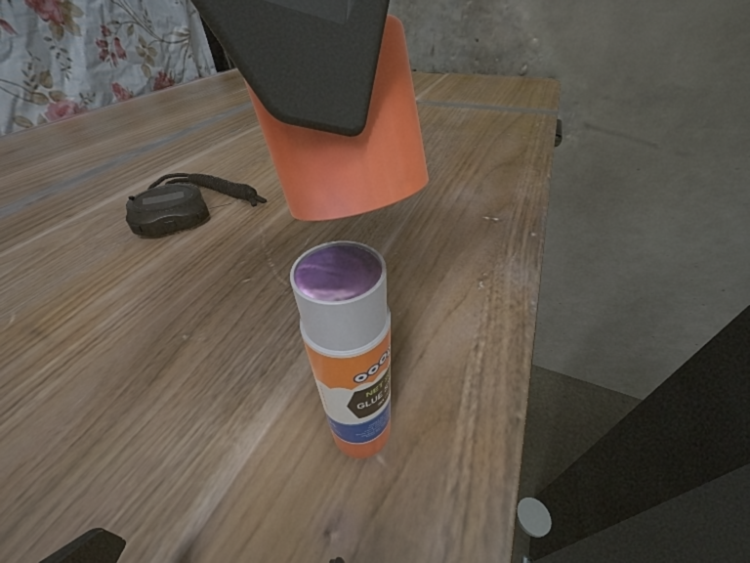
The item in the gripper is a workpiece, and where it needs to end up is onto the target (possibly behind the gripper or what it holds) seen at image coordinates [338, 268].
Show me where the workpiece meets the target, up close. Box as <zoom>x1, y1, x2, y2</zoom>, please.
<zoom>150, 60, 480, 390</zoom>
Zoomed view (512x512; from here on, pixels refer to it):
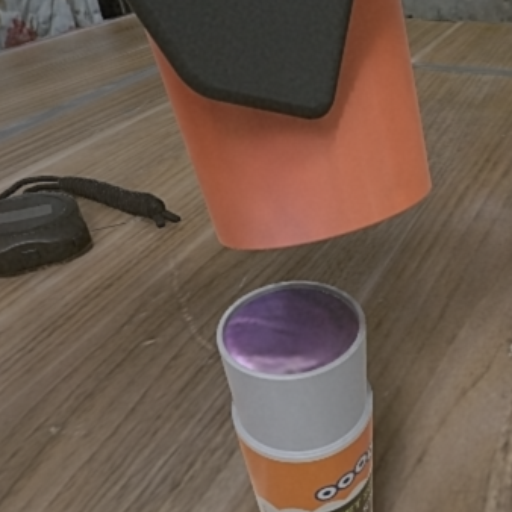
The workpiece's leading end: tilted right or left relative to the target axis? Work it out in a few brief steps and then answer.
Leading end at (323, 208)
10 mm back along its center line: (302, 124)
If it were straight, that would be at (317, 127)
The difference has a component of 14.5 px left
At about 8.77 px/mm, that's 14.5 / 8.77 = 1.7 mm
Its rear end leans asin(1.7 / 10) = 10° that way, so its leading end points right
Final answer: right
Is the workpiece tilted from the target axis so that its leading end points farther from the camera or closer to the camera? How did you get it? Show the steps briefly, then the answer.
If it were straight, the workpiece would be seen about 62° from end-on
It's seen about 77° from end-on
Its rear end leans 77 - 62 = 15° farther from the camera, so its leading end points closer to the camera
Final answer: closer
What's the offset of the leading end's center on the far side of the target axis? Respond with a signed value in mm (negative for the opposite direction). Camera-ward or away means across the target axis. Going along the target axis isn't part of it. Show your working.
Leading end at (323, 208), target at (291, 324)
Gap along the axis ≈ 23.2 mm
Pushed straight on, it lands at (333, 343)
Its miss has a component of 23.9 px closer to the camera
Scale that way ≈ 4.13 px/mm
Offset = 23.9 / 4.13 = 5.8 mm
Final answer: -5.8
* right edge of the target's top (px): (365, 316)
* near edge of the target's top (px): (294, 378)
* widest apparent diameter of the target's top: 151 px
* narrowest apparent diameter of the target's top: 97 px
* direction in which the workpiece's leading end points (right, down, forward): [0.23, 0.85, 0.47]
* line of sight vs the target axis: 50°
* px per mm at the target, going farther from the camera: 3.9
